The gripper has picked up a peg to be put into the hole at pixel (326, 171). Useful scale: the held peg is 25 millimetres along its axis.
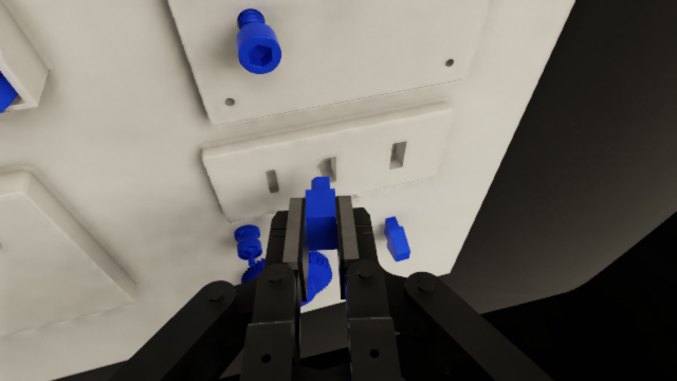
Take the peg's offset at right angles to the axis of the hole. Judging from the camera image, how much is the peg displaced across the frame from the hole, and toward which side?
5.1 mm toward the left
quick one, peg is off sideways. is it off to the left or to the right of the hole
to the left
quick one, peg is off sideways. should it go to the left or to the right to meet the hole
to the right
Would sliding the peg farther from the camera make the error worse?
No
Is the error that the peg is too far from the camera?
No
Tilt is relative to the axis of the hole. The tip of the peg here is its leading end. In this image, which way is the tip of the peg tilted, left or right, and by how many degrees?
Right, 12 degrees
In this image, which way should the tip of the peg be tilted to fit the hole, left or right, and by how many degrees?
Left, 12 degrees
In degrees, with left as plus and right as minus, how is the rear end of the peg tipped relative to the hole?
+12°
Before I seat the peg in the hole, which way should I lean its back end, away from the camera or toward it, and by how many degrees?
Away from the camera, by 9 degrees.
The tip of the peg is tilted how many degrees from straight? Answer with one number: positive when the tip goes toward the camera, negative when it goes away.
-9°
